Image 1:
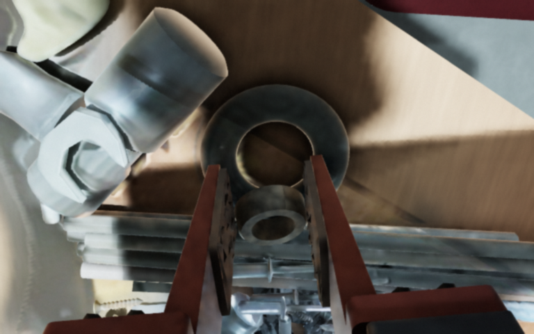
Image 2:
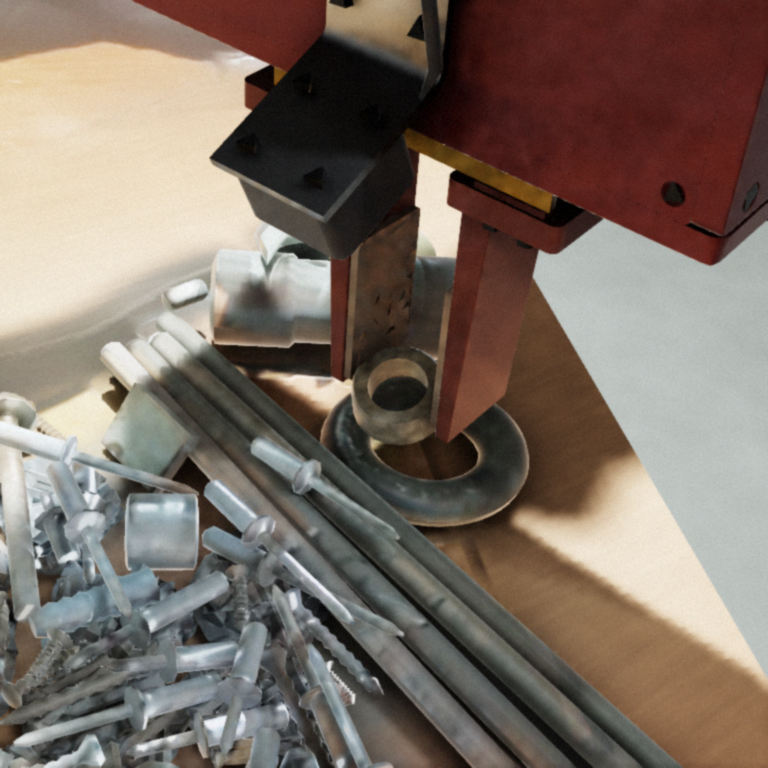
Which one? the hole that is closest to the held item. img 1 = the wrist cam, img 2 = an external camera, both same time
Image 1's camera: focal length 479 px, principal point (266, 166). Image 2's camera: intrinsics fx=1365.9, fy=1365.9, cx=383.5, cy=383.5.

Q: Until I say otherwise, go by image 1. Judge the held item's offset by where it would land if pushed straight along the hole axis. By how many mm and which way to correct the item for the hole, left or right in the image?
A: 3 mm right
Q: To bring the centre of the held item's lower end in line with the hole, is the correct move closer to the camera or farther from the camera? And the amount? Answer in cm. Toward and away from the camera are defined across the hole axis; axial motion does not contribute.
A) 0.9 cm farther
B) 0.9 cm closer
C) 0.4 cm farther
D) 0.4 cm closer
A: B
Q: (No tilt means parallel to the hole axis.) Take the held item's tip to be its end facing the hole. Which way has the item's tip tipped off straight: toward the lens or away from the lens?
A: Toward the lens, by 26°.
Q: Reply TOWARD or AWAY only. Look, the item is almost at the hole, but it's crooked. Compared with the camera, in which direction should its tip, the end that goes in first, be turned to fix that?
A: AWAY
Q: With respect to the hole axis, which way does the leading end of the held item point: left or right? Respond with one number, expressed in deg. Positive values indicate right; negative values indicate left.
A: -5
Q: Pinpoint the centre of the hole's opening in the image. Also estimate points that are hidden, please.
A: (275, 162)
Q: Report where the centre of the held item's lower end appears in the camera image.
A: (269, 206)
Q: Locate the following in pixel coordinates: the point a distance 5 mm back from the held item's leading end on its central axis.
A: (271, 219)
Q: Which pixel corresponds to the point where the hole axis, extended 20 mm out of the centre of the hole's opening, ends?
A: (278, 190)
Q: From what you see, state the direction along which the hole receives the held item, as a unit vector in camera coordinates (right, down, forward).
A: [-0.03, -0.42, 0.90]
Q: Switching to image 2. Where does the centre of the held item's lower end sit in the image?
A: (400, 401)
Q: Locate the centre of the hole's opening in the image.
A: (427, 433)
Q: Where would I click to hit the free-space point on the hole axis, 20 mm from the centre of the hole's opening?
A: (439, 369)
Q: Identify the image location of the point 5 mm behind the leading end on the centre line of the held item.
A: (398, 391)
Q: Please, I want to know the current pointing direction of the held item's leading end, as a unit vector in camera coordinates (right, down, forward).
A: [0.10, 0.48, 0.87]
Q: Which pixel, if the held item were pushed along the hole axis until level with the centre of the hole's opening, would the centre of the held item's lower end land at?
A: (393, 443)
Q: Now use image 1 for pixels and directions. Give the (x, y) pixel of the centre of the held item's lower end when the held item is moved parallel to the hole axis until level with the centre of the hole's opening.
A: (268, 187)
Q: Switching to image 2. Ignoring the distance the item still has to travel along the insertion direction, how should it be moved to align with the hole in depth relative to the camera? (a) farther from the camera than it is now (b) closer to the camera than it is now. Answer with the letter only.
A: a
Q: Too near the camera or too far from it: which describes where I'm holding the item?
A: Too near the camera.
